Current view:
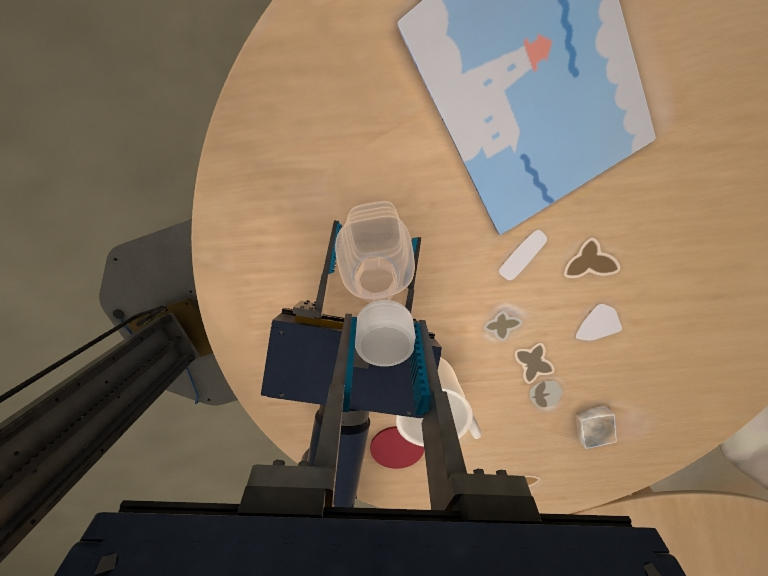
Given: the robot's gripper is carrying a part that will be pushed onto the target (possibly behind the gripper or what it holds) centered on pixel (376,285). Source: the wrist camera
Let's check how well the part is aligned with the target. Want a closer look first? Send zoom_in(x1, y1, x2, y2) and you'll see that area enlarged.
zoom_in(320, 220, 470, 370)
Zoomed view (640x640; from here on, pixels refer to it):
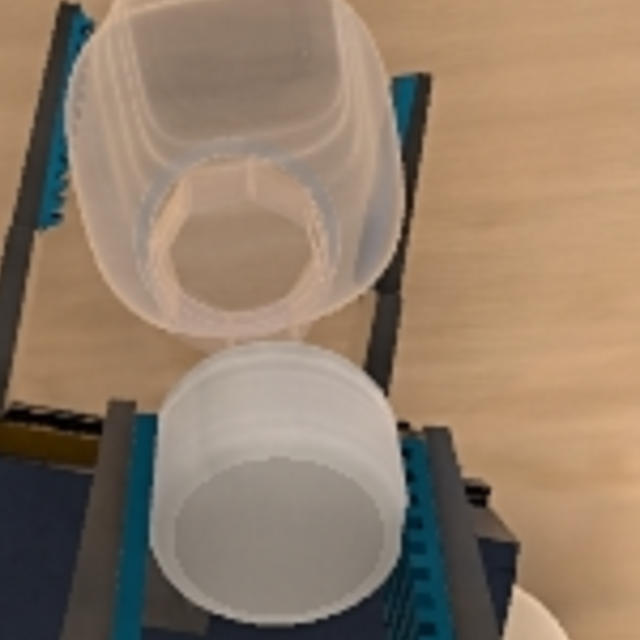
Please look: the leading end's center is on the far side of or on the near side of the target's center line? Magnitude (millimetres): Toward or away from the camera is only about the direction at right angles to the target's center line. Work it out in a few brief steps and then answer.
Leading end at (274, 430), target at (240, 279)
Gap along the axis ≈ 19.8 mm
Pushed straight on, it lands at (271, 370)
Its miss has a component of 92.0 px to the far side
Scale that way ≈ 6.21 px/mm
Offset = 92.0 / 6.21 = 14.8 mm
So: 14.8 mm to the far side
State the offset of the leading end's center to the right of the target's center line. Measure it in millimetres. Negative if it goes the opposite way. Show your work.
Leading end at (274, 430), target at (240, 279)
Gap along the axis ≈ 19.8 mm
Pushed straight on, it lands at (271, 370)
Its miss has a component of 27.3 px right
Scale that way ≈ 6.72 px/mm
Offset = 27.3 / 6.72 = 4.1 mm
So: 4.1
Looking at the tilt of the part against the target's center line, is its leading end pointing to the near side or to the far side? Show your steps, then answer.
If it were straight, the part would be seen about 27° from end-on
It's seen about 38° from end-on
Its rear end leans 38 - 27 = 11° to the far side, so its leading end points to the near side
So: near side
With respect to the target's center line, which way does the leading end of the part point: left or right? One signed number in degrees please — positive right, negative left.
1
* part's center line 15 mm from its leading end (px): (277, 503)
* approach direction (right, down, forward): [-0.03, -0.36, 0.93]
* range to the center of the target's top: 19.5 cm
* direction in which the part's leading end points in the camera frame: [-0.02, -0.53, 0.85]
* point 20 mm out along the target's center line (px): (240, 332)
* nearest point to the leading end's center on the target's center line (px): (240, 331)
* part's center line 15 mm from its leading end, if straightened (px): (278, 484)
